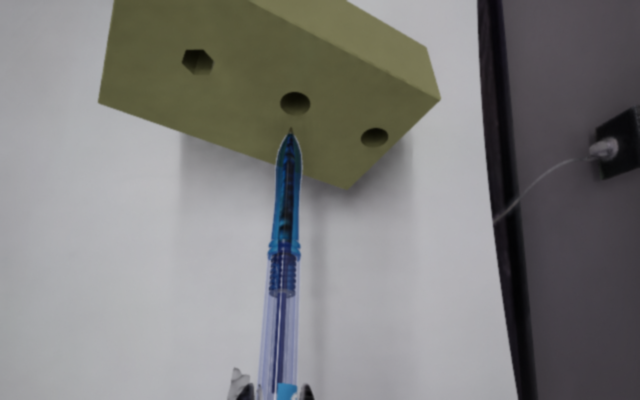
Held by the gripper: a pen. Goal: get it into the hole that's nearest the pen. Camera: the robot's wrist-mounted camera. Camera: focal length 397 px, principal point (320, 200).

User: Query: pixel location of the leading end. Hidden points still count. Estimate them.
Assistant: (291, 127)
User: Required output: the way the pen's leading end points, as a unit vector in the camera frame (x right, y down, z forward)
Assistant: [0.00, -0.82, 0.57]
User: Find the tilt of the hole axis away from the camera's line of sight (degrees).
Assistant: 41
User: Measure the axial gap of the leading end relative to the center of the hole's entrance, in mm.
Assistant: 17.6
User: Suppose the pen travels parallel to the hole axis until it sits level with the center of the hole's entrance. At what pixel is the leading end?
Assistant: (292, 97)
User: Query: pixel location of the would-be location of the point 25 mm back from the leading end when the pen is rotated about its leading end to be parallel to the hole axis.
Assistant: (289, 177)
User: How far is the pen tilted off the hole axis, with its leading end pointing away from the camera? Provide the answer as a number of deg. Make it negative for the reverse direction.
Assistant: -1
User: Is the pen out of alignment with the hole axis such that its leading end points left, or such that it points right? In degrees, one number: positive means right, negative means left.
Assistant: 0
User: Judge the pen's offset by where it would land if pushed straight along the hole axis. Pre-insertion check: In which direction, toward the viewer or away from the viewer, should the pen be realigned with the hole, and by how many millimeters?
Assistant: Away from the viewer, 3.5 mm
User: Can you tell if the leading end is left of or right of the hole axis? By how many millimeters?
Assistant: 1.3 mm left
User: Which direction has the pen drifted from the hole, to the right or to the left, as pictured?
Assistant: It has drifted to the left.
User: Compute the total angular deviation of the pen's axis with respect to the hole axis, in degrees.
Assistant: 1
